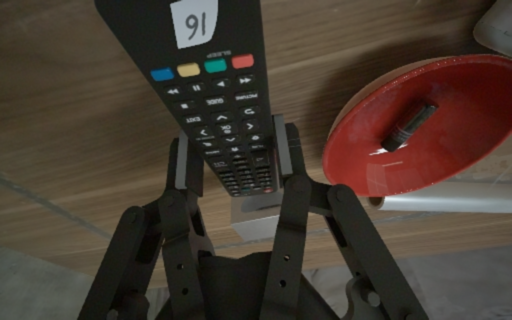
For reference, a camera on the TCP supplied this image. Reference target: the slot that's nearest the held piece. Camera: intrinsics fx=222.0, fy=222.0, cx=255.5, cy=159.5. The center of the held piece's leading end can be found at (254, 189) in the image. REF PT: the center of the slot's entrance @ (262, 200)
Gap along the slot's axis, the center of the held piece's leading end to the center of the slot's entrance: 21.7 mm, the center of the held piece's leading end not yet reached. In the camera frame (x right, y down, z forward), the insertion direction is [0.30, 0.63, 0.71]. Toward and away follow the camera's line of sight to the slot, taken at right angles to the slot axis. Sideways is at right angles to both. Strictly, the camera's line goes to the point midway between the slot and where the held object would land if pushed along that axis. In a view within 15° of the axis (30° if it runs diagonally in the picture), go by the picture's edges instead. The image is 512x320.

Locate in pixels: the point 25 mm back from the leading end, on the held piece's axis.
(250, 178)
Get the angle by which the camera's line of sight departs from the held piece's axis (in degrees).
24
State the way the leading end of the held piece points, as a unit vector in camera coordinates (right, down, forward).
[0.13, 0.50, 0.86]
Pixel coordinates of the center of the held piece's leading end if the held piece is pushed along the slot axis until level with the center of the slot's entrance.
(260, 201)
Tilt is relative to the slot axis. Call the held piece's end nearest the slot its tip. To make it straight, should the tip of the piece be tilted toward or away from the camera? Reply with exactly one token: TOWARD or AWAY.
TOWARD
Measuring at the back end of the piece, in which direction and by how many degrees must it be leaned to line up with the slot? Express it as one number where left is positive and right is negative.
+4°
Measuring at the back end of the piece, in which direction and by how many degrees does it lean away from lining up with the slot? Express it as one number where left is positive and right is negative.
-4°
